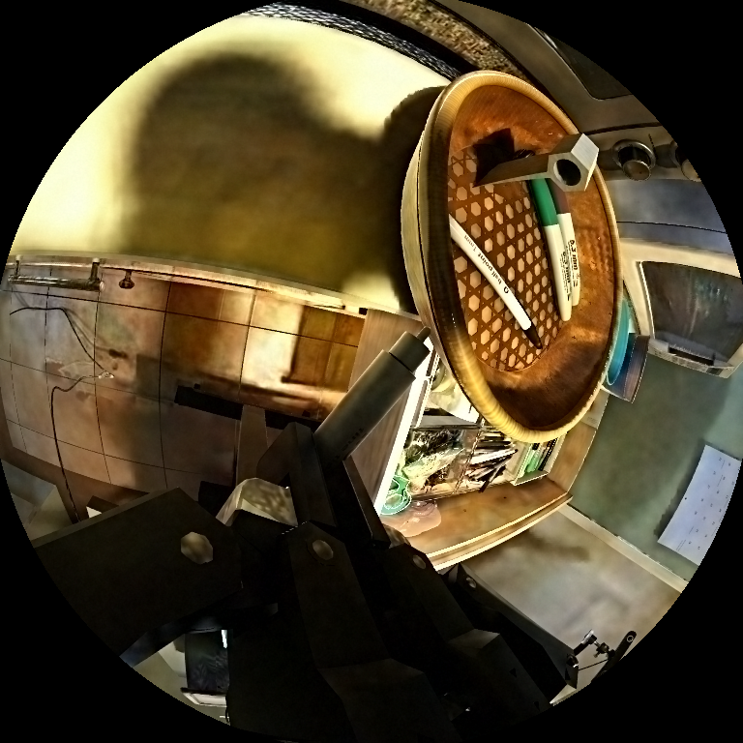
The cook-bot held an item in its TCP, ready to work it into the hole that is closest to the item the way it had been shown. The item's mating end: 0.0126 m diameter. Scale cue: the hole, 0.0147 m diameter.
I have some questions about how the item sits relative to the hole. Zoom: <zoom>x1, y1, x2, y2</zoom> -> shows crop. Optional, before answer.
<zoom>260, 100, 660, 500</zoom>
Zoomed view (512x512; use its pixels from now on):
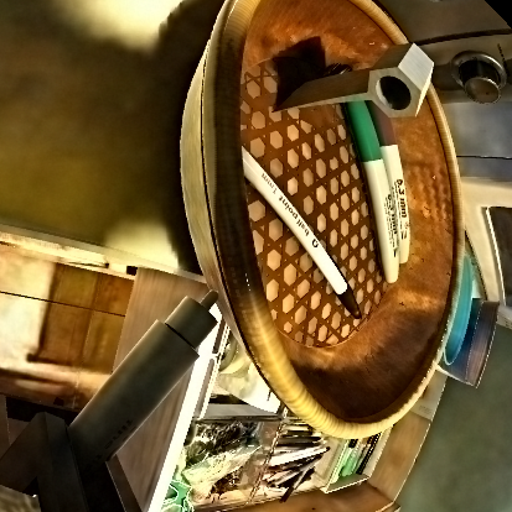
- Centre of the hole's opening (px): (393, 93)
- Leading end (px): (217, 291)
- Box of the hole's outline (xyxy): [376, 76, 410, 110]
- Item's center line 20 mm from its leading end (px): (157, 361)
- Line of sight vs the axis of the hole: 26 deg
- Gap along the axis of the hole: 112 mm
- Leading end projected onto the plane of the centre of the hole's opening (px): (375, 88)
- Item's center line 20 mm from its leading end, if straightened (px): (159, 362)
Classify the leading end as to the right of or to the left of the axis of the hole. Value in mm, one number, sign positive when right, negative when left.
-7
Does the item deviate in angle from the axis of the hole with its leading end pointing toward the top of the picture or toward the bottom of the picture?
Up
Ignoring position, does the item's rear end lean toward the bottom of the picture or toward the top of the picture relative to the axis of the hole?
Down
